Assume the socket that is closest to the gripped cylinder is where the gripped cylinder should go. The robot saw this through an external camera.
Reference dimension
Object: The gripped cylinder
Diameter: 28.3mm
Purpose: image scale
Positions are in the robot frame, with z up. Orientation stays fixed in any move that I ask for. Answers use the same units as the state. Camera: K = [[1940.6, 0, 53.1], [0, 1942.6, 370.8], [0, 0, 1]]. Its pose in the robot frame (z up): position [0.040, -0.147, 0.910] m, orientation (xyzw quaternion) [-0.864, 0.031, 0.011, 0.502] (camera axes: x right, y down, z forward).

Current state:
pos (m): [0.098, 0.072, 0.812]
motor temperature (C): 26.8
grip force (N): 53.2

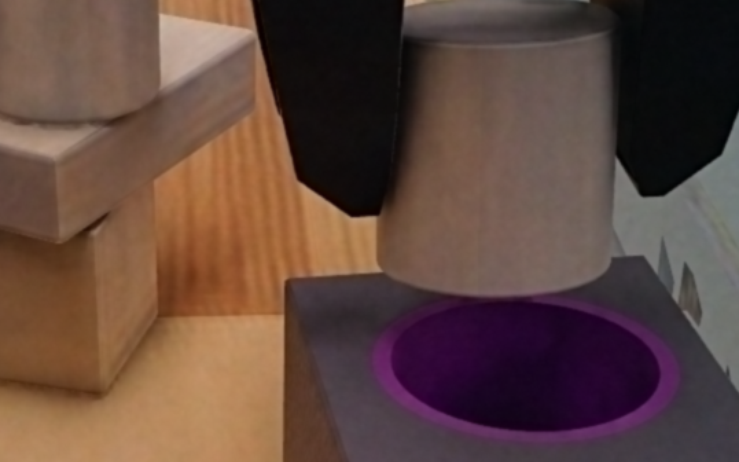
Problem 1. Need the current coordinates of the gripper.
[0.098, 0.072, 0.812]
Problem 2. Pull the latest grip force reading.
53.2 N
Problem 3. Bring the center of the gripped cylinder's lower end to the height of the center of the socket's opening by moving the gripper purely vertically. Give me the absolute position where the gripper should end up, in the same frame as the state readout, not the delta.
[0.098, 0.072, 0.801]
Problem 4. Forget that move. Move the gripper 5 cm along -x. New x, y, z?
[0.048, 0.072, 0.812]
